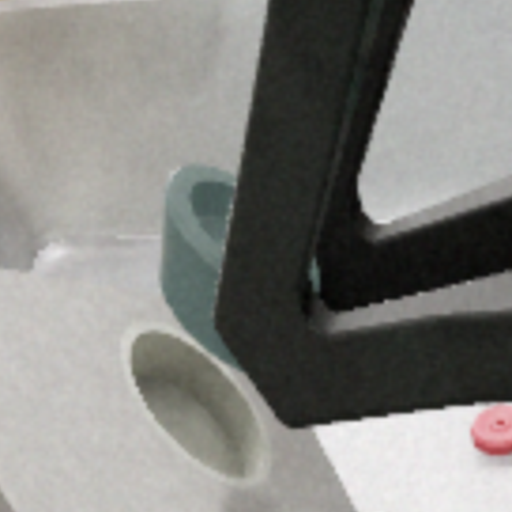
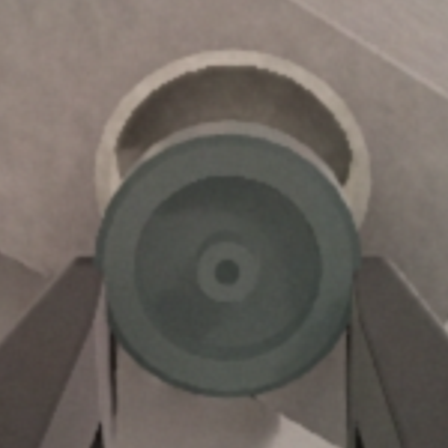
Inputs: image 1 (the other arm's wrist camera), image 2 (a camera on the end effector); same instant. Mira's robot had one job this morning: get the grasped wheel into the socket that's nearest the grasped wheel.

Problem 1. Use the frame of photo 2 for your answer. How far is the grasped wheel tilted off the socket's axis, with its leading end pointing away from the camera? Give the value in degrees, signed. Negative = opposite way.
15
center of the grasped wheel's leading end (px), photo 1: (234, 321)
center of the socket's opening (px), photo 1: (200, 406)
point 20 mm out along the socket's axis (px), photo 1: (250, 284)
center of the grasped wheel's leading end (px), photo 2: (229, 246)
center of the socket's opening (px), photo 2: (232, 181)
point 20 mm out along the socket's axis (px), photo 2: (228, 275)
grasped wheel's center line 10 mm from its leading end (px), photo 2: (227, 267)
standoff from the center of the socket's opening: 14 mm
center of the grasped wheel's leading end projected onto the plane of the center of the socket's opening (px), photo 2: (232, 181)
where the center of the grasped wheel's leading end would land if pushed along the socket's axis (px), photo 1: (200, 406)
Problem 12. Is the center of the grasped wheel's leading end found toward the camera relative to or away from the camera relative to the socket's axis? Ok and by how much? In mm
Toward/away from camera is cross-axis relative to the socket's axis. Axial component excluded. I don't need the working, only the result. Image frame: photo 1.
0 mm
